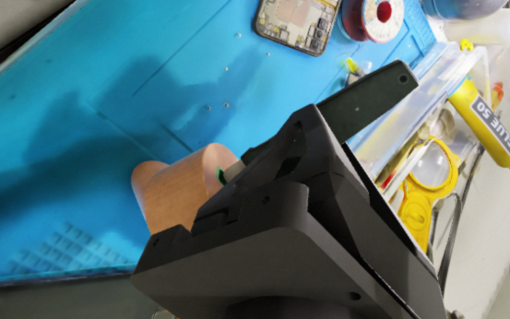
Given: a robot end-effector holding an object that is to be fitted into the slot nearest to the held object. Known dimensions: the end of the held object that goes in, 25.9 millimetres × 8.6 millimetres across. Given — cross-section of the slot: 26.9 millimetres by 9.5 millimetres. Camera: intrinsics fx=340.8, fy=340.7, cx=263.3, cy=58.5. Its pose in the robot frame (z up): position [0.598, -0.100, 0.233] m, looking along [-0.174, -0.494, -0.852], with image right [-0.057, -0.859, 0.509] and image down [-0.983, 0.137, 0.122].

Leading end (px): (231, 187)
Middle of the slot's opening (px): (231, 186)
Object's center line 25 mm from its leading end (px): (265, 165)
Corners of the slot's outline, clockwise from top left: (219, 167), (244, 193), (244, 205), (218, 179)
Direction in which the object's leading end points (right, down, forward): [-0.80, 0.57, 0.19]
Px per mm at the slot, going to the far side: 0.7
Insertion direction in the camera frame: [-0.85, 0.49, 0.21]
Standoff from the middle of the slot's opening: 3.1 mm
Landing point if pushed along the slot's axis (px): (226, 189)
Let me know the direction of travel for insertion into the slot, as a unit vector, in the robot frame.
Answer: [-0.47, 0.69, -0.55]
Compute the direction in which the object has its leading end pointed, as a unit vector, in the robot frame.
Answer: [-0.55, 0.67, -0.50]
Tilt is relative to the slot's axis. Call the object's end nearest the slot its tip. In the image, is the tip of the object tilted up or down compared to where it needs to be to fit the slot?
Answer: down
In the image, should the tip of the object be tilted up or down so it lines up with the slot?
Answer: up
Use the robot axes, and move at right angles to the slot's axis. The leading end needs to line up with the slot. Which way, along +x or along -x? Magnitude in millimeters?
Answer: 2.4 mm -x
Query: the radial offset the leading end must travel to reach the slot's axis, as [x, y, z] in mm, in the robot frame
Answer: [-2.4, -5.5, -4.8]
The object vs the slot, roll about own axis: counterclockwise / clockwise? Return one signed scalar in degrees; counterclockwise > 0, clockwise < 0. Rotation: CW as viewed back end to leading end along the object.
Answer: -22.2
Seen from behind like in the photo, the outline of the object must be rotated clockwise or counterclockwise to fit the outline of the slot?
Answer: counterclockwise
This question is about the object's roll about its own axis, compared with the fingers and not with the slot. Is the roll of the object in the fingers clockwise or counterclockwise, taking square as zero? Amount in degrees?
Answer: 16.3 deg clockwise
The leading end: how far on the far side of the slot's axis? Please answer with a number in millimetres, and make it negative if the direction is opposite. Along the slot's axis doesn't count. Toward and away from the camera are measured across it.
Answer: -7.7
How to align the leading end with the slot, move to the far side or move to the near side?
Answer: Far side
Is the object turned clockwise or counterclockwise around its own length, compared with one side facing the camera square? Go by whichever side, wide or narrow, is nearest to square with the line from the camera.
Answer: Counterclockwise
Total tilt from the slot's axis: 6.0 deg
